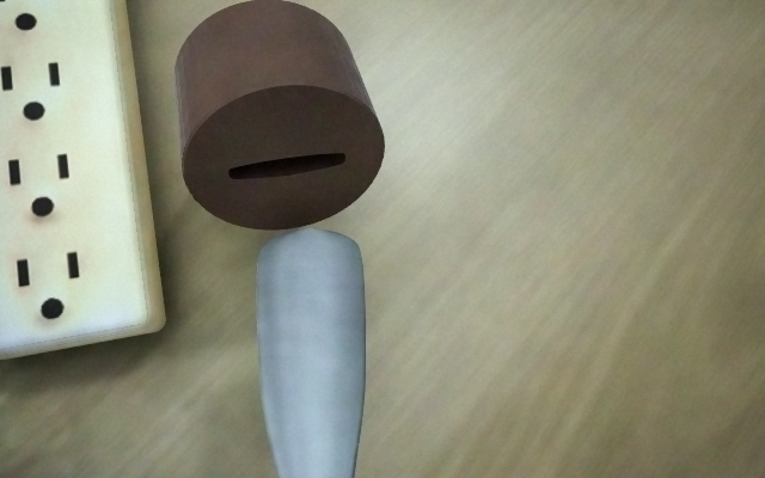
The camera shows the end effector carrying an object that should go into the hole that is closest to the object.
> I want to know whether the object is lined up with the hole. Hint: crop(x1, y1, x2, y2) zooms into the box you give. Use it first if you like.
crop(120, 8, 590, 478)
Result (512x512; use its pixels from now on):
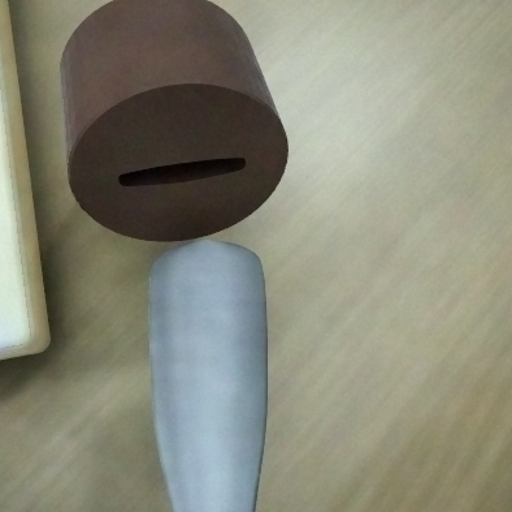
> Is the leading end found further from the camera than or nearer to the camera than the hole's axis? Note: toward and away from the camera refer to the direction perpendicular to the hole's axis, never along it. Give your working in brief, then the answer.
Leading end at (207, 241), hole at (183, 172)
Gap along the axis ≈ 10.6 mm
Pushed straight in, it lands at (198, 204)
Its miss has a component of 34.3 px further from the camera
Scale that way ≈ 3.24 px/mm
Offset = 34.3 / 3.24 = 10.6 mm
So: Further
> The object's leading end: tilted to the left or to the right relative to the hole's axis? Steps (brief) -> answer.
Leading end at (207, 241)
30 mm back along its center line: (209, 372)
If it were straight, that would be at (239, 369)
The difference has a component of 30.0 px to the left
At about 5.6 px/mm, that's 30.0 / 5.6 = 5.4 mm
Its tail end leans asin(5.4 / 30) = 10° that way, so its leading end points to the right
So: Right
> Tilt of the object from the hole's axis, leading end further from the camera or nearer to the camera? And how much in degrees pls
Further, 2 degrees
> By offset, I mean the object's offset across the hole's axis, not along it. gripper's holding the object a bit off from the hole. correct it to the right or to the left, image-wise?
to the left
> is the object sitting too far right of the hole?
yes
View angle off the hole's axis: 46 degrees
